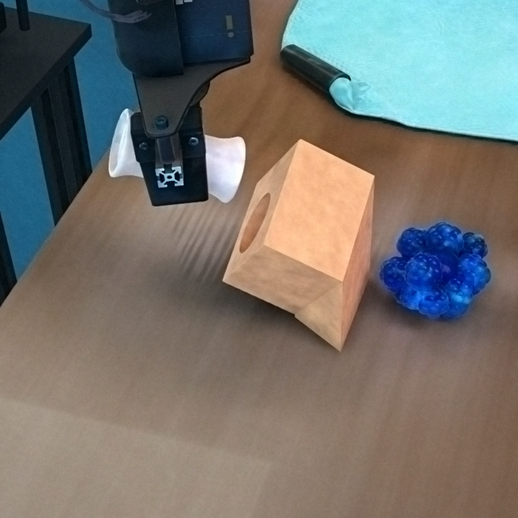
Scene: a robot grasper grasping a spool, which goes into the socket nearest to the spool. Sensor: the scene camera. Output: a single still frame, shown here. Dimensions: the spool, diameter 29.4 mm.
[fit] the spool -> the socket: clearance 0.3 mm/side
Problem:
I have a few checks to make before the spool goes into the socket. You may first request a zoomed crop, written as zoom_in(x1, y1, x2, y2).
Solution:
zoom_in(80, 70, 350, 340)
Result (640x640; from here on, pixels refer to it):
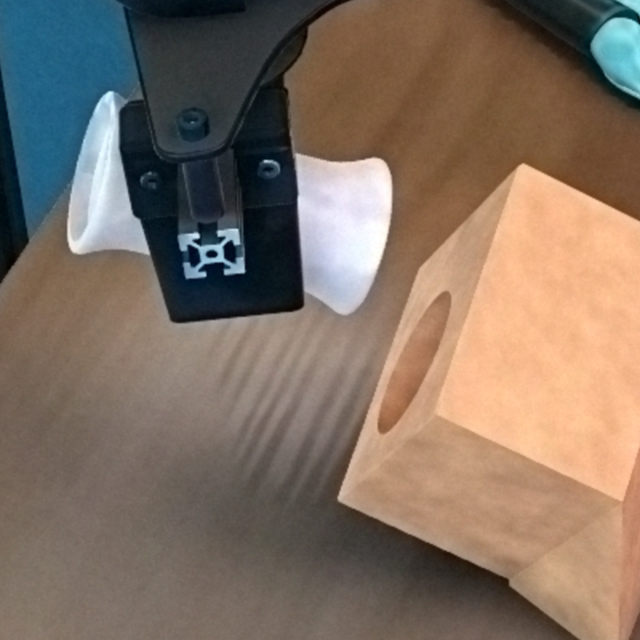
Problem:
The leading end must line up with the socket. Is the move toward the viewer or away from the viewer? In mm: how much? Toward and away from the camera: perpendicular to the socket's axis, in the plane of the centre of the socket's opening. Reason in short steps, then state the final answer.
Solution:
Leading end at [363, 237], socket at [413, 362]
Gap along the axis ≈ 20.8 mm
Pushed straight in, it lands at [463, 285]
Its miss has a component of 11.2 px toward the viewer
Scale that way ≈ 1.09 px/mm
Offset = 11.2 / 1.09 = 10.3 mm
Final answer: Away, 10.3 mm
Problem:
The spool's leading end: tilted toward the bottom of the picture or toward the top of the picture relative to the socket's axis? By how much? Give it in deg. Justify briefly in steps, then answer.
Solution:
Leading end at [363, 237]
50 mm back along its center line: [101, 174]
If it were straight, that would be at [116, 118]
The difference has a component of 57.7 px toward the bottom of the picture
At about 5.59 px/mm, that's 57.7 / 5.59 = 10.3 mm
Its rear end leans asin(10.3 / 50) = 12° that way, so its leading end points toward the top of the picture
Final answer: Up, 12°
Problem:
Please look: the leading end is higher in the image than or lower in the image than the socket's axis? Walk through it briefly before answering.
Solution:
Leading end at [363, 237], socket at [413, 362]
Gap along the axis ≈ 20.8 mm
Pushed straight in, it lands at [463, 285]
Its miss has a component of 90.8 px toward the top of the picture
Scale that way ≈ 5.32 px/mm
Offset = 90.8 / 5.32 = 17.1 mm
Final answer: Higher
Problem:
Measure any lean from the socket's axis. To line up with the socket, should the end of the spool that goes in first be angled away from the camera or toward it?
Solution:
toward
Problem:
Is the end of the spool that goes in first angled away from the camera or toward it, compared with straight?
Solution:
away
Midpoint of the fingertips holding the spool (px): [225, 222]
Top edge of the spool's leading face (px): [383, 159]
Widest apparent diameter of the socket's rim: 157 px
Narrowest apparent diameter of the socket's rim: 32 px
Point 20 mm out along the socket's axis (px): [320, 318]
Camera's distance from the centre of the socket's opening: 49.5 cm
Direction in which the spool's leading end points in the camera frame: [0.93, 0.20, 0.32]
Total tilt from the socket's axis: 14°
